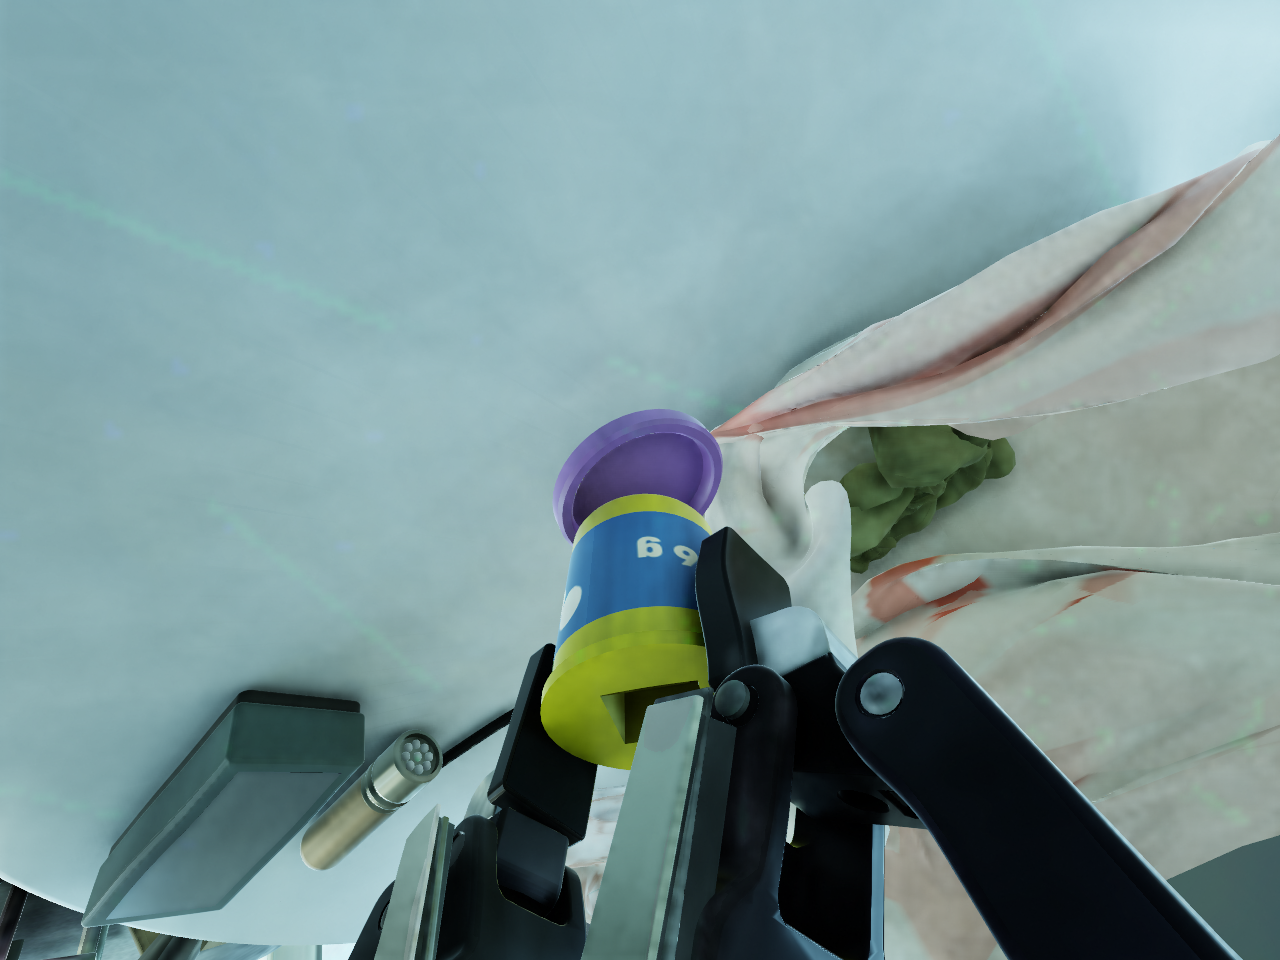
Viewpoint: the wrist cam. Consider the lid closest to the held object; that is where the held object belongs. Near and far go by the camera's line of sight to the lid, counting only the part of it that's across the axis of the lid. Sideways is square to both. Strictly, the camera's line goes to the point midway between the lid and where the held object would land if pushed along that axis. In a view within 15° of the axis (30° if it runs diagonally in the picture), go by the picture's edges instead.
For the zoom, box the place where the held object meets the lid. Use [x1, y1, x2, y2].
[410, 230, 870, 690]
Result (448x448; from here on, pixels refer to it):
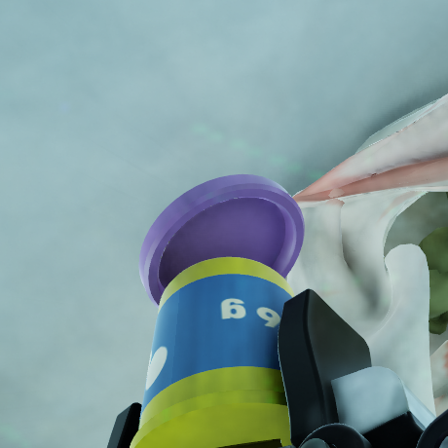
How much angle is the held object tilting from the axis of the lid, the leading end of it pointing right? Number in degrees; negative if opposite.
18
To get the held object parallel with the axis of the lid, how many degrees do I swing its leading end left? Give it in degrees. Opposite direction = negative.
18
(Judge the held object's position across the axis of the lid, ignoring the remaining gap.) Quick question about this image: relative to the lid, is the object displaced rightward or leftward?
It's displaced leftward.
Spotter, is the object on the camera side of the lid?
No
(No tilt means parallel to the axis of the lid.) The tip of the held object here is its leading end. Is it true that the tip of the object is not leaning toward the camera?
Yes
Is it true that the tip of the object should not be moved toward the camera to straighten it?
No
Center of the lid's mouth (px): [229, 260]
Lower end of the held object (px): [227, 308]
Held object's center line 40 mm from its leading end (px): [233, 440]
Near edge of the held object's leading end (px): [202, 258]
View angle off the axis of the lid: 48°
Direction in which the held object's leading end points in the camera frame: [-0.03, -0.61, 0.79]
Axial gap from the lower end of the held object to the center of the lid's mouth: 0.0132 m
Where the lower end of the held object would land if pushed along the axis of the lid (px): [210, 276]
